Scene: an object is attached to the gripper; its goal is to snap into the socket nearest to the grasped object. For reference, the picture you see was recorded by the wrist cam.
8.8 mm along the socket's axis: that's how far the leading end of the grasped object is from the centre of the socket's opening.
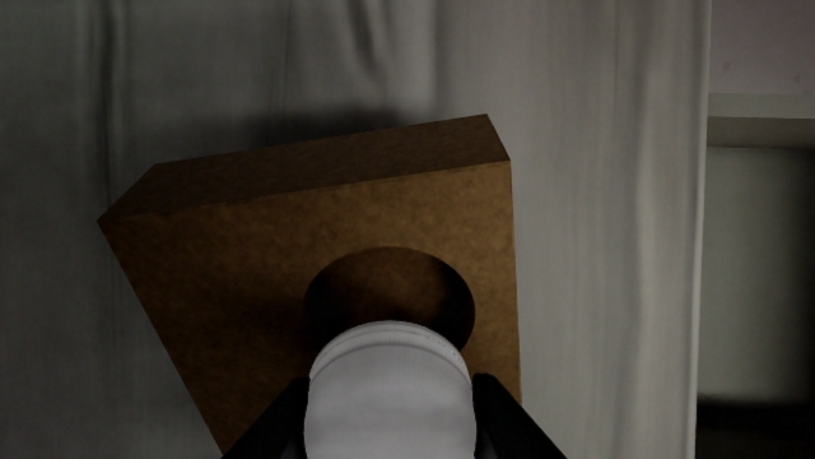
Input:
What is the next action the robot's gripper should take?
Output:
Swing the object's back end 7° further from the camera, pivoting on its leading end. Move the object 10.1 mm nearer to the camera. Then slide it straight in.

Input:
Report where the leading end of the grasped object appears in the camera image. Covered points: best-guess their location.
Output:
(389, 386)

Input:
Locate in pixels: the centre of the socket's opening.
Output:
(388, 319)

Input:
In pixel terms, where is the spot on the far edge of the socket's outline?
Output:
(388, 380)

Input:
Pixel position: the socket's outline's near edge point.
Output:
(389, 246)

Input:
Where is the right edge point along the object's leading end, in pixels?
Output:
(469, 386)

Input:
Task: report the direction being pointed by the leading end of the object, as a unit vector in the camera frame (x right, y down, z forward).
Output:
[-0.03, -0.41, 0.91]

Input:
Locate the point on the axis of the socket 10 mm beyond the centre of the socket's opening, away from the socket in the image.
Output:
(388, 354)

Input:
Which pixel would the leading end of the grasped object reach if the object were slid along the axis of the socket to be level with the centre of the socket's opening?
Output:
(389, 355)
